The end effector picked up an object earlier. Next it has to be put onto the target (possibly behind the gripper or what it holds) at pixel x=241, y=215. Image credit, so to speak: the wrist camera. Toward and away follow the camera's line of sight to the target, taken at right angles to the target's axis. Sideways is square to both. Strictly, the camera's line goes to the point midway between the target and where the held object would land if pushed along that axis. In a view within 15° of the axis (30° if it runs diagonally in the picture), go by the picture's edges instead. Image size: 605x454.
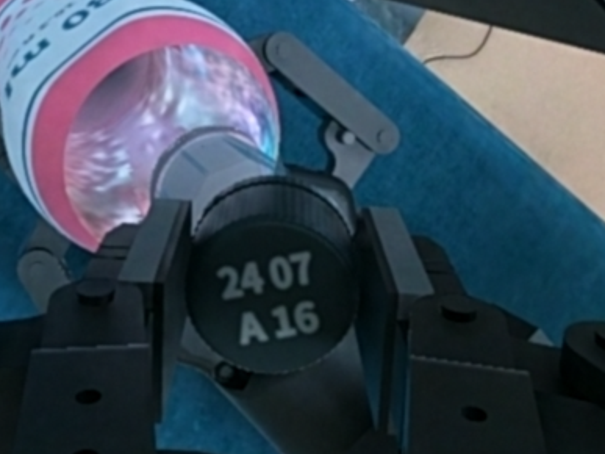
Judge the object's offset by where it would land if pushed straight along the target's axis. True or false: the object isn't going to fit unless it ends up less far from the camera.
True
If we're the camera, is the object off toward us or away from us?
away from us
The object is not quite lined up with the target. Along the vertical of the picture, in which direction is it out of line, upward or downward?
Downward
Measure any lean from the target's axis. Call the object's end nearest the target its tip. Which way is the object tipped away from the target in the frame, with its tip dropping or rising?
rising
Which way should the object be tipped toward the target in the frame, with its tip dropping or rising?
dropping
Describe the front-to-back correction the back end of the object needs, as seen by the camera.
Leaning away from the camera
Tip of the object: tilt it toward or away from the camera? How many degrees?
Toward, 18°
